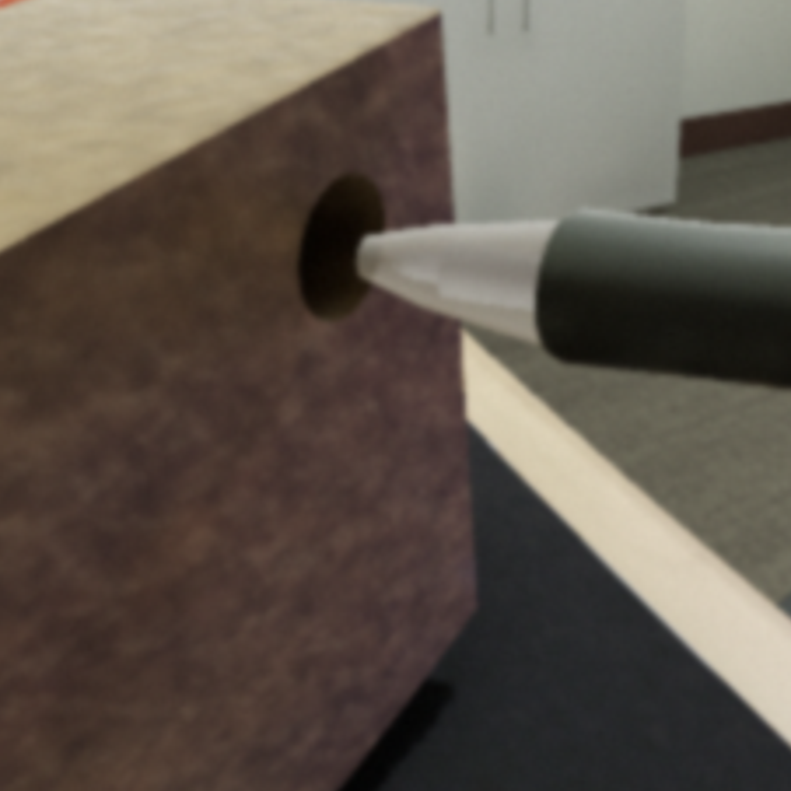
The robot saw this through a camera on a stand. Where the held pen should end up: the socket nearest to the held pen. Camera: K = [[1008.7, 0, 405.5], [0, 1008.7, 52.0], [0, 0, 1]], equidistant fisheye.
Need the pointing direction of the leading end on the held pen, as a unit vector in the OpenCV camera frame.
[-0.85, -0.02, 0.52]
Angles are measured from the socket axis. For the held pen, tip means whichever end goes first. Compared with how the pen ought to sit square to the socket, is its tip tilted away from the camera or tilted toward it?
Away from the camera
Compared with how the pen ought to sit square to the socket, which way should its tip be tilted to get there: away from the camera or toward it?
Toward it
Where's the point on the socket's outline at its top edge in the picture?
(362, 173)
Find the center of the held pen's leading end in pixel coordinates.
(368, 257)
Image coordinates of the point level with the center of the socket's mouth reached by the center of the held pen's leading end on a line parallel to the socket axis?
(344, 251)
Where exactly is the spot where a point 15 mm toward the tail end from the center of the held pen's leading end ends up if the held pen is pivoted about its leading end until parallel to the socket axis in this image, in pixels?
(538, 294)
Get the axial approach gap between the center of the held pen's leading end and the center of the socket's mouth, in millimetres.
2.4
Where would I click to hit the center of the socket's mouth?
(344, 248)
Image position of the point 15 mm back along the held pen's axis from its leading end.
(538, 281)
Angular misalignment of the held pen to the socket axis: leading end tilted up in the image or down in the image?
Down
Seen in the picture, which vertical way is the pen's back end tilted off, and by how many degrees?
Up, 4°
